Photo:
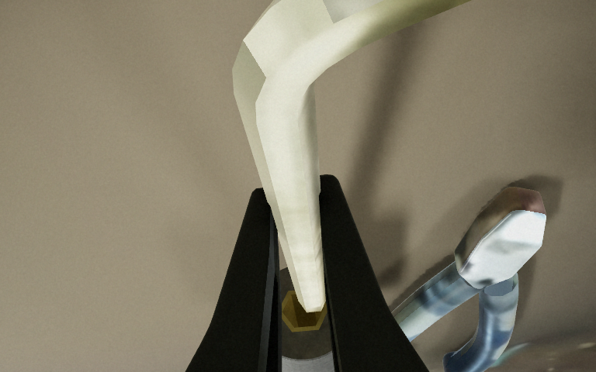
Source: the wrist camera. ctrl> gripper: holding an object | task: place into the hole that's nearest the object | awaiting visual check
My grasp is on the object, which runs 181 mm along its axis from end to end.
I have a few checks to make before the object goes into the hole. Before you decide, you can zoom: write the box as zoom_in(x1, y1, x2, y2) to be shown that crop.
zoom_in(230, 220, 370, 360)
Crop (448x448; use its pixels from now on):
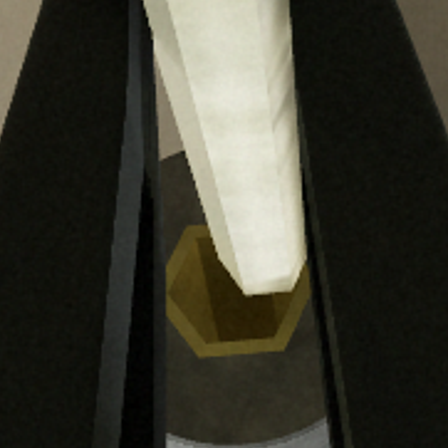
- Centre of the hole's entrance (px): x=234, y=286
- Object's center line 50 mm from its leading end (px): x=247, y=152
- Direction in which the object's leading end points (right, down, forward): [0.05, 0.32, 0.95]
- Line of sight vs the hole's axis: 24 deg
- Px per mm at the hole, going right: 9.7
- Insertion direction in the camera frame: [0.09, 0.56, 0.83]
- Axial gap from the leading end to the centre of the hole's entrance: 2.4 mm
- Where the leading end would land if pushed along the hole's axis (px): x=266, y=262
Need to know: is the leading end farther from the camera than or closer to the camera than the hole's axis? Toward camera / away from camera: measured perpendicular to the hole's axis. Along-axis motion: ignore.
Farther
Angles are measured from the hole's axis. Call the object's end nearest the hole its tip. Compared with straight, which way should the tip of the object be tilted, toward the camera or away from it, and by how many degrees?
Toward the camera, 16°
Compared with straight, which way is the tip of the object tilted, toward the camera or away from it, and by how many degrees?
Away from the camera, 16°
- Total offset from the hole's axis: 4.2 mm
